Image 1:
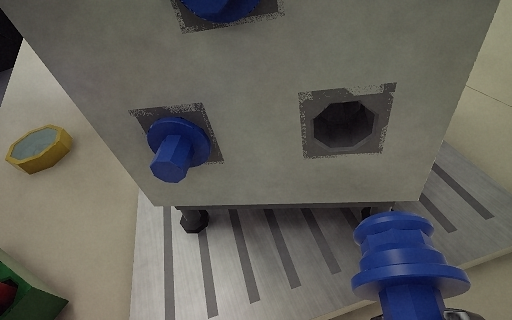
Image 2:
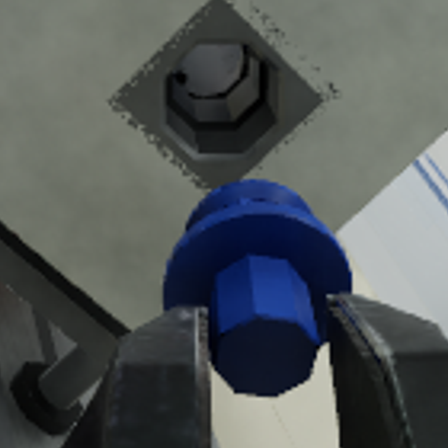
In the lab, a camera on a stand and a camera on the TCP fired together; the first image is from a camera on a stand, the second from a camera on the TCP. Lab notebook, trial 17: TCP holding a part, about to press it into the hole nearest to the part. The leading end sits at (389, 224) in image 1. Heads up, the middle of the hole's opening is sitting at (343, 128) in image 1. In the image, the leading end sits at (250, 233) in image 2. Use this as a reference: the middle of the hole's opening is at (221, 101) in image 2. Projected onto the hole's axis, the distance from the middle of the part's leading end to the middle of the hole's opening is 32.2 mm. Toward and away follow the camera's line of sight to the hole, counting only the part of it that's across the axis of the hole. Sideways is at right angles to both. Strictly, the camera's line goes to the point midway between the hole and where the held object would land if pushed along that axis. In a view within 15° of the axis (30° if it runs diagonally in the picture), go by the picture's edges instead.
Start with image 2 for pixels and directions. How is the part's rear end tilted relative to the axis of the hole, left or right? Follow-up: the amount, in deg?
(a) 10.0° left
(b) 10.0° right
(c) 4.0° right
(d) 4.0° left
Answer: d

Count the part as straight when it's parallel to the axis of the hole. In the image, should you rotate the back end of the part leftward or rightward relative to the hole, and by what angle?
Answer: Rightward, 4.0°

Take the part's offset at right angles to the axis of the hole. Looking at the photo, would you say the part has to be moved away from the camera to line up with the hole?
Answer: No

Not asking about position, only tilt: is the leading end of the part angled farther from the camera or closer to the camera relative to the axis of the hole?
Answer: closer

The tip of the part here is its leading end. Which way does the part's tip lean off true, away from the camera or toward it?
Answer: Toward
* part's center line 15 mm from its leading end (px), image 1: (407, 289)
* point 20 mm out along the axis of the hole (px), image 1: (352, 174)
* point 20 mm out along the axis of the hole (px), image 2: (233, 138)
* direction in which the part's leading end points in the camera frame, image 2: [0.01, -0.43, 0.90]
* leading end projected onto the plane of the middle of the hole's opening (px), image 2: (228, 155)
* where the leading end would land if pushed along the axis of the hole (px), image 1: (365, 139)
